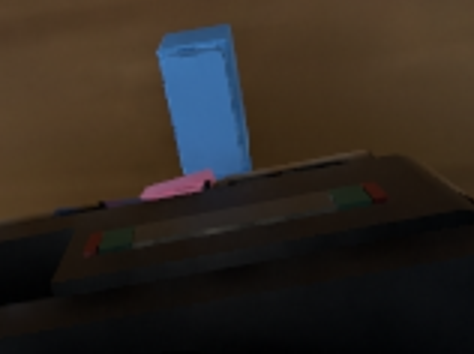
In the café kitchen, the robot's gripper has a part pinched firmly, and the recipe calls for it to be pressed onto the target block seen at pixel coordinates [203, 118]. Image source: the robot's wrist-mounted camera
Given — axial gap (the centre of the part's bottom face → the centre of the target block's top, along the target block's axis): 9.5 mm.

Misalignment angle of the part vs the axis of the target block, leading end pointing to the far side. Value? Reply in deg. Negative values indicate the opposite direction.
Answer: 22

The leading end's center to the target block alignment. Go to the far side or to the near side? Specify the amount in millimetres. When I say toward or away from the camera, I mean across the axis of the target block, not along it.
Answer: Near side, 24.9 mm

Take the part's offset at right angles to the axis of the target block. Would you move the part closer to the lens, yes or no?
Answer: Yes

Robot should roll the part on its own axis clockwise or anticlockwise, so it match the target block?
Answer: clockwise

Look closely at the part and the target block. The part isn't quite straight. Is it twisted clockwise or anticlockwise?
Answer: anticlockwise

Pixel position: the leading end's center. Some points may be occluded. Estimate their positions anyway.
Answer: (188, 211)

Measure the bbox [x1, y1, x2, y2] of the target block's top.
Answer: [158, 49, 244, 180]

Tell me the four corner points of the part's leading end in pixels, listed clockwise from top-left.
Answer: (144, 188), (211, 167), (232, 235), (165, 255)

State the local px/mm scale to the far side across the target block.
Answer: 3.3

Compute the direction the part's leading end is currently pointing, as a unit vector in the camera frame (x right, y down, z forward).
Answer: [0.06, -0.05, 1.00]

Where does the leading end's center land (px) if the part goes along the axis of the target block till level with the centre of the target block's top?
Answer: (191, 194)

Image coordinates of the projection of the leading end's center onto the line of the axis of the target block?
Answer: (200, 133)
